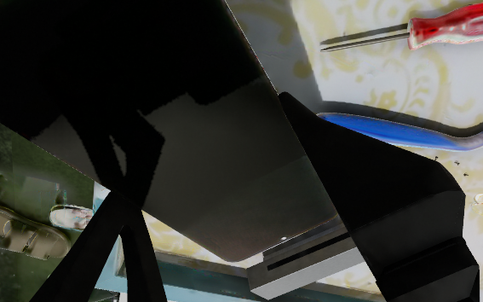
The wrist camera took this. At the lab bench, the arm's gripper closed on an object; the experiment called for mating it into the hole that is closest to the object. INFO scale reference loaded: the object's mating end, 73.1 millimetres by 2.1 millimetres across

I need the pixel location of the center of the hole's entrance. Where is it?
[318, 247]
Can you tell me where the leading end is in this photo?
[286, 239]
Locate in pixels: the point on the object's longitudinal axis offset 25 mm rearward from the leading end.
[268, 222]
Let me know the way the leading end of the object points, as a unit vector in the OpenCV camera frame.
[0.39, 0.47, 0.79]
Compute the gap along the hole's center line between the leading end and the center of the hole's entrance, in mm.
32 mm
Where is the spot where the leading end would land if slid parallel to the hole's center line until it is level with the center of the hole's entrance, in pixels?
[304, 256]
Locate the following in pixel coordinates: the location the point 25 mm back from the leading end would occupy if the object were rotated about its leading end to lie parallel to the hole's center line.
[268, 223]
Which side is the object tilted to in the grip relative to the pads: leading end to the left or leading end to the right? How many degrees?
Right, 0.6 degrees
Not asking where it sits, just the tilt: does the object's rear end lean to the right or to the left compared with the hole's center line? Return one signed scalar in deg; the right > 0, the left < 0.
0.3
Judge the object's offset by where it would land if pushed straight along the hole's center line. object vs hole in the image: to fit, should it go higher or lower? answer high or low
high
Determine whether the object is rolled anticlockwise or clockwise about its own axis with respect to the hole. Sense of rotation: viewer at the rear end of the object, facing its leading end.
Anticlockwise
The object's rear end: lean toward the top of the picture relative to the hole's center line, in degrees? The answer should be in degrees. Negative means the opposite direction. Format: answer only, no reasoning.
1.3
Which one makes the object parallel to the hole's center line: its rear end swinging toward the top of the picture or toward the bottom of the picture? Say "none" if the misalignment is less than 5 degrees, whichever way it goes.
none
